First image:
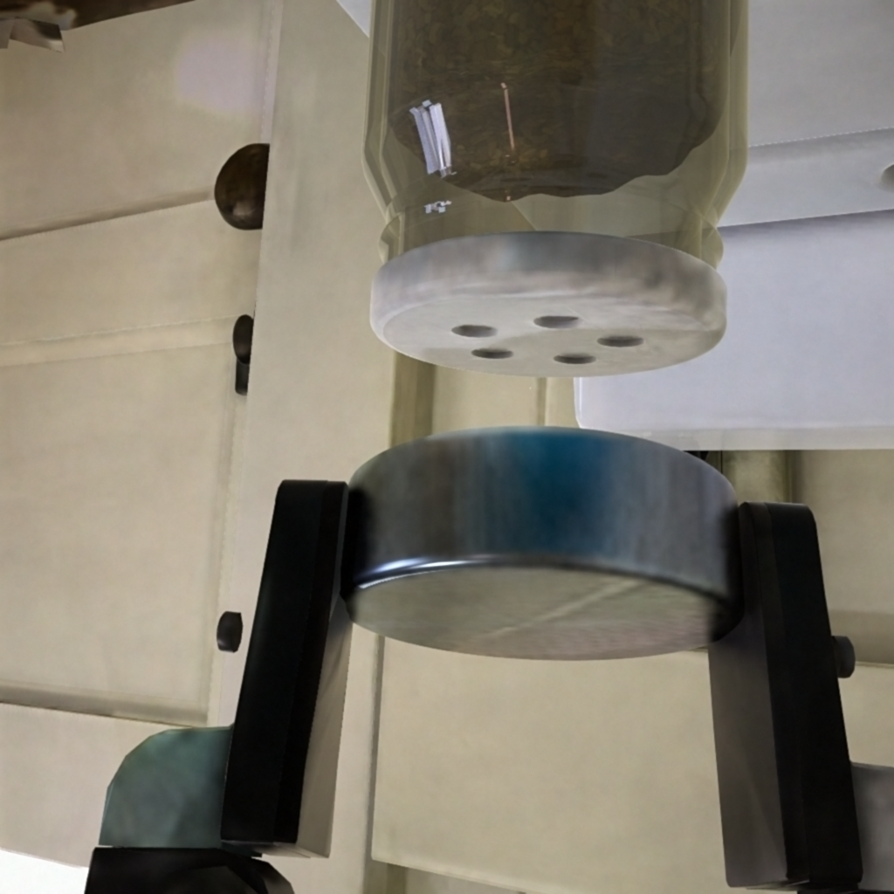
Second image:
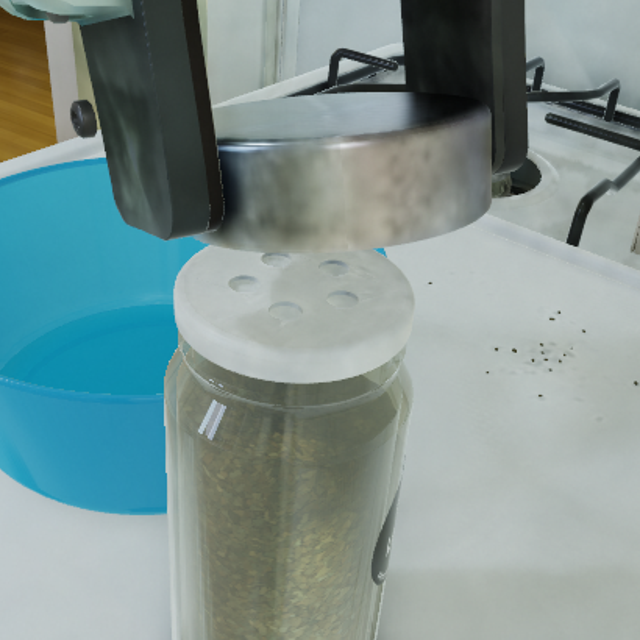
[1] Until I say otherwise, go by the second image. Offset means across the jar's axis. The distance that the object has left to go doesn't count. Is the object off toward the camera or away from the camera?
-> toward the camera
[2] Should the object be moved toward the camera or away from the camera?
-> away from the camera
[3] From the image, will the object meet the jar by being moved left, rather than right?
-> Yes
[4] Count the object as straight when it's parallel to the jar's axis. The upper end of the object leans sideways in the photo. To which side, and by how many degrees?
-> Left, 9°
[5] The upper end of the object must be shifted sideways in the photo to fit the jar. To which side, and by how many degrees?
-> Right, 9°
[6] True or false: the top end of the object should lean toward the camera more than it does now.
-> True
